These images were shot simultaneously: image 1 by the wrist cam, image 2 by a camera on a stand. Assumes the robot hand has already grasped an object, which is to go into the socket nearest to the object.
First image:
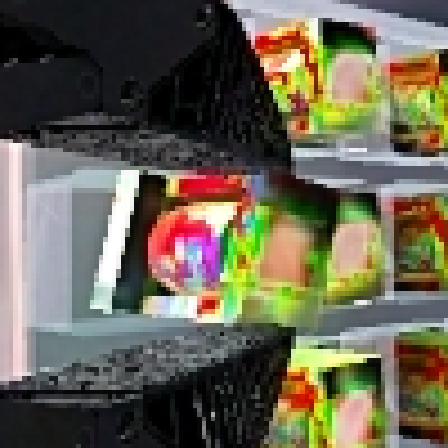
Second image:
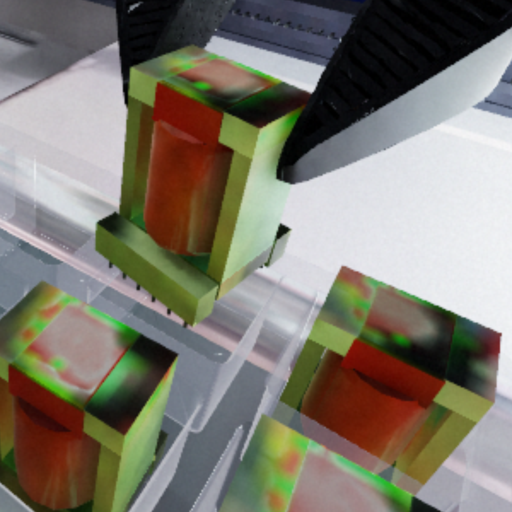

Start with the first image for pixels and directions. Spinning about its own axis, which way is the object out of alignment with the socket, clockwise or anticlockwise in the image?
It's out clockwise.

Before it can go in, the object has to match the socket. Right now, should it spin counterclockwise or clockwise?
counterclockwise

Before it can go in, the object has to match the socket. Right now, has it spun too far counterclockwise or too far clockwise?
clockwise

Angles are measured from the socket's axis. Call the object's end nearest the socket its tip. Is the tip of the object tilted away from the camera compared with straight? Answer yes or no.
no

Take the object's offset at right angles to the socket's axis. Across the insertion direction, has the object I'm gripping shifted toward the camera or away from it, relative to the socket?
It has shifted away from the camera.

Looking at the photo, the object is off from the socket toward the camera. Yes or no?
No

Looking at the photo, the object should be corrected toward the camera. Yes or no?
Yes

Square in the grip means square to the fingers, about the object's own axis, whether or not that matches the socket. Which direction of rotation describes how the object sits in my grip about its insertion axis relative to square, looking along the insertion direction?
Clockwise

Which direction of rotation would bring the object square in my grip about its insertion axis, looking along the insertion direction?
Counterclockwise
